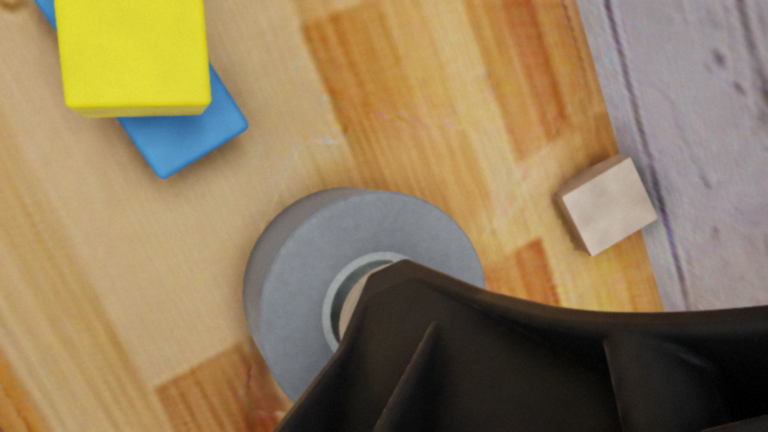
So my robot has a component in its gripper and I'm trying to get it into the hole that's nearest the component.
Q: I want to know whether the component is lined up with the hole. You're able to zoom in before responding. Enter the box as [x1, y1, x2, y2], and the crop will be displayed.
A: [280, 202, 510, 432]
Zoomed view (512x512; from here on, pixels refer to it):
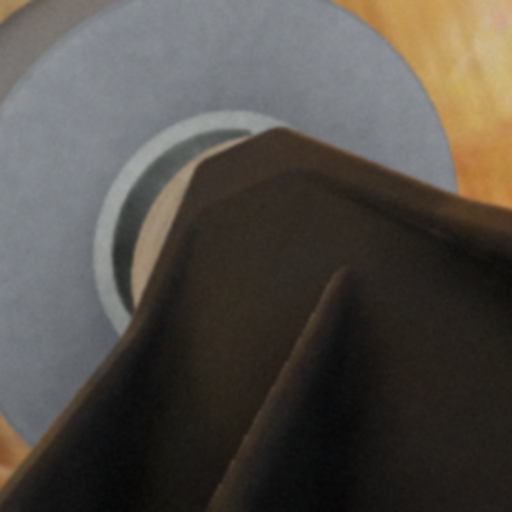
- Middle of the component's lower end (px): (246, 259)
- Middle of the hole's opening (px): (226, 245)
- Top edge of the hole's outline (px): (226, 128)
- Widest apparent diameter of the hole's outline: 238 px
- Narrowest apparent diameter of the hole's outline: 214 px
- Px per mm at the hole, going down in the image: 7.2
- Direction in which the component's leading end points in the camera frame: [-0.48, -0.15, 0.87]
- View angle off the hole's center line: 24 degrees
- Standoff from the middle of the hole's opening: 21.0 mm
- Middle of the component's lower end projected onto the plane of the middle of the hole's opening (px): (190, 221)

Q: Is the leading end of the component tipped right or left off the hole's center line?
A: Left

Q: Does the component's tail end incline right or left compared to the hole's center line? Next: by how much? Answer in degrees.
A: 8 degrees right

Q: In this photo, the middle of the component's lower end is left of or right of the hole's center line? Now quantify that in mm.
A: 5.1 mm left

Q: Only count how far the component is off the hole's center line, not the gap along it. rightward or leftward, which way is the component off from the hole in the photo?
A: leftward

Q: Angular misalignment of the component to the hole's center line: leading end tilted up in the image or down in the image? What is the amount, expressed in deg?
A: 4 degrees up

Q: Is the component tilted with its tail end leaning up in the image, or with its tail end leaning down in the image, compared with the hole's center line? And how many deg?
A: 4 degrees down

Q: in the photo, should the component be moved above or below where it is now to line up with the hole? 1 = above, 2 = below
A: 2

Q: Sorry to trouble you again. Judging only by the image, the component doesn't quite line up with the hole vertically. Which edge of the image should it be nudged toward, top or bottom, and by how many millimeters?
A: Bottom, 3.7 mm
